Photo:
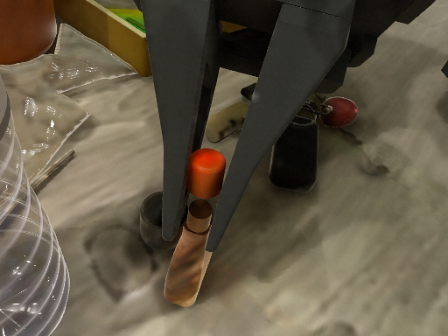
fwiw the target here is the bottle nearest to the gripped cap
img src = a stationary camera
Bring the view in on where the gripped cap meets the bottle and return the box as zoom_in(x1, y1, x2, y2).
zoom_in(160, 130, 270, 240)
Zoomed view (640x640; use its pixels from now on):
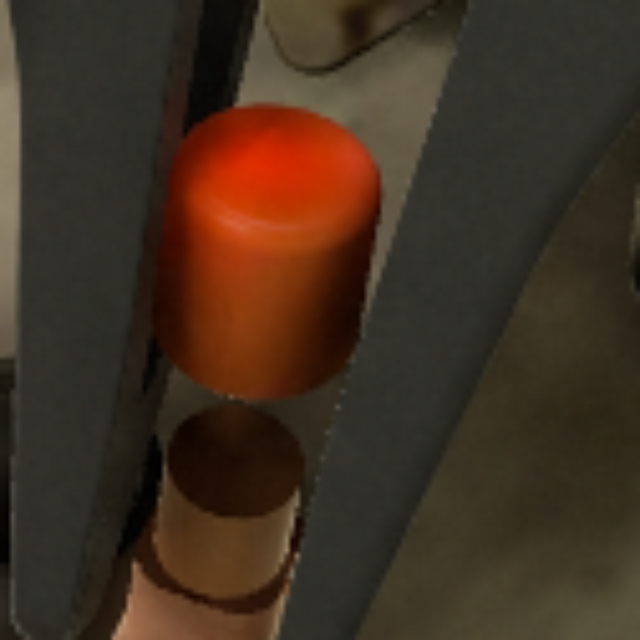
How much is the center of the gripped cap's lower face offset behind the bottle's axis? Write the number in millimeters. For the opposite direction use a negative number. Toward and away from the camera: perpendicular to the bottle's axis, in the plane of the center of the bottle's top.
-2
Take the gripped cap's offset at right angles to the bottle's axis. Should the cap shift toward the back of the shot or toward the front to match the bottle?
Toward the back
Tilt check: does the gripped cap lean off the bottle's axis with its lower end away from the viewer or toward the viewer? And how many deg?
4° toward
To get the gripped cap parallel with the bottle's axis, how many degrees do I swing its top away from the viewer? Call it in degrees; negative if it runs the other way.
-4
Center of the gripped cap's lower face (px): (252, 330)
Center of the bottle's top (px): (235, 460)
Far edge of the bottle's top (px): (245, 405)
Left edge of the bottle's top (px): (166, 448)
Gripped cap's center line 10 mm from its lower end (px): (272, 209)
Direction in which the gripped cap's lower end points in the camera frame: [-0.15, 0.72, 0.68]
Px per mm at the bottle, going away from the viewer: 12.3
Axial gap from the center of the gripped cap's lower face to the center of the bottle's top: 16 mm
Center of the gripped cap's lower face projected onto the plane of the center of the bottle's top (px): (224, 488)
